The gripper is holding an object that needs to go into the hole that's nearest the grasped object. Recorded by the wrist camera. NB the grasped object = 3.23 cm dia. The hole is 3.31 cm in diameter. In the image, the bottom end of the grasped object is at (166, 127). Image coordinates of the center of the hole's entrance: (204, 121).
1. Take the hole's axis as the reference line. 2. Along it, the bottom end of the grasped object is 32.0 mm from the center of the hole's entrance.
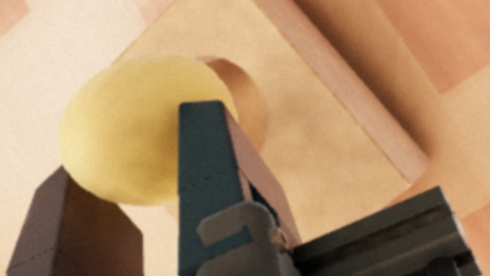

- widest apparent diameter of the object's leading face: 149 px
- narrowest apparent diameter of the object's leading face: 139 px
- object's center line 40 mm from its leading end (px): (89, 141)
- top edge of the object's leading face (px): (153, 53)
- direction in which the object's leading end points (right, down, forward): [0.32, -0.09, 0.94]
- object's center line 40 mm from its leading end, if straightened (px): (78, 143)
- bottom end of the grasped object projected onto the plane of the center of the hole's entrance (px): (214, 118)
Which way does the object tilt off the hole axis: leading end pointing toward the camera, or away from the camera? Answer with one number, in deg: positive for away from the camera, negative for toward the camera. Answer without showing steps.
+3
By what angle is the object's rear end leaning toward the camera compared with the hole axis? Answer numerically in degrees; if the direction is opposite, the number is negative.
+3
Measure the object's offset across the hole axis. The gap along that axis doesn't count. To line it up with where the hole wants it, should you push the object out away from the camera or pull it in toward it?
Push out
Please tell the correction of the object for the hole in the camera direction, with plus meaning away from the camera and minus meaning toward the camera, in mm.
+3.0 mm
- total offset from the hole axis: 3.0 mm
